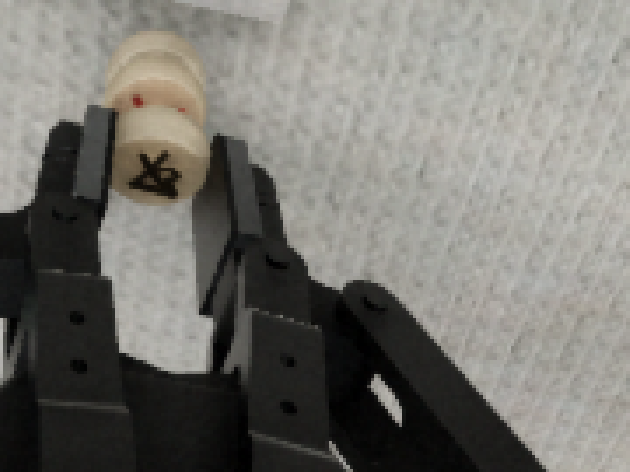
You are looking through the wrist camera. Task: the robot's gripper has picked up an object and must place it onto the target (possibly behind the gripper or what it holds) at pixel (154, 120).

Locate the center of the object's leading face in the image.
(157, 138)

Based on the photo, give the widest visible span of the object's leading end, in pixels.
100 px

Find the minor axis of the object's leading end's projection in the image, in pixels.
70 px

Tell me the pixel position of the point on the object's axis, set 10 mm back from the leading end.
(154, 170)

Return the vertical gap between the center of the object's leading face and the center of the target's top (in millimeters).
3.2 mm

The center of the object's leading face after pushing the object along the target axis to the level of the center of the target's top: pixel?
(157, 131)

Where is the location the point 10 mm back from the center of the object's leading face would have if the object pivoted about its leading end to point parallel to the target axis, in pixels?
(156, 163)

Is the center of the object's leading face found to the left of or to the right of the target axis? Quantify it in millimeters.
right, 0.8 mm

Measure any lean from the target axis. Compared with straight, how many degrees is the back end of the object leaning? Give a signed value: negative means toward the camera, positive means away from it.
+13°

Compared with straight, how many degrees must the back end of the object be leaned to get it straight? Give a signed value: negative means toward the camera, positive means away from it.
-13°
